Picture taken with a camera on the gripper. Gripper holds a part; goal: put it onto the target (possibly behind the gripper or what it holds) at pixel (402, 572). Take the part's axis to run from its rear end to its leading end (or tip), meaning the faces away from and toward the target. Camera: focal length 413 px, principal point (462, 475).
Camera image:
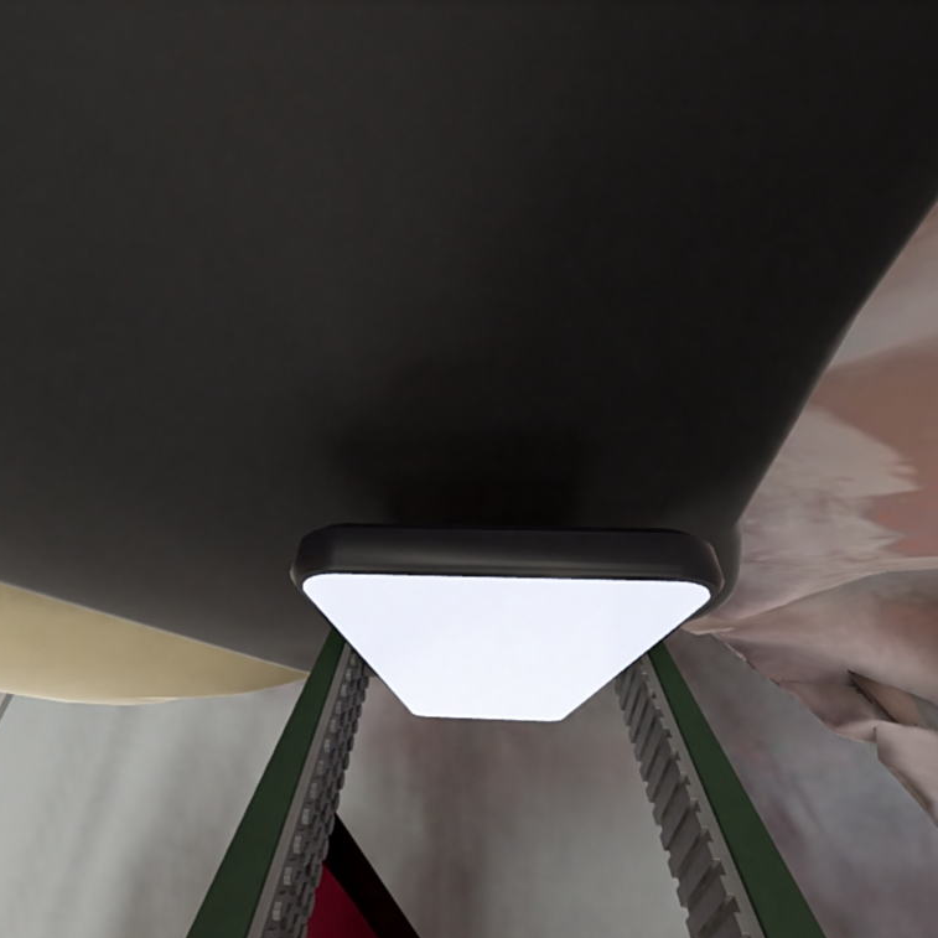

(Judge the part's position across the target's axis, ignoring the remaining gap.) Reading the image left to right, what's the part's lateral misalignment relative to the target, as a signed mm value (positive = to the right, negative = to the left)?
+31 mm
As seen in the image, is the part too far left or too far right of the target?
Too far right
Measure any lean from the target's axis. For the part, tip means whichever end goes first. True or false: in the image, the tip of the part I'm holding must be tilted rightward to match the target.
False
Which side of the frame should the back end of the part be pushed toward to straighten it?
Right
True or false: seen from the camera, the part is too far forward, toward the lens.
True
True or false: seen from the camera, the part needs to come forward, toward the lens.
False
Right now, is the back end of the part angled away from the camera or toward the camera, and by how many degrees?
Away from the camera, 2 degrees
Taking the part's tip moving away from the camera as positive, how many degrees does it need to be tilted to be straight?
2°
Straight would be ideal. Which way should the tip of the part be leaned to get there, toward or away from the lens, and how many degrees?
Away from the lens, 2°
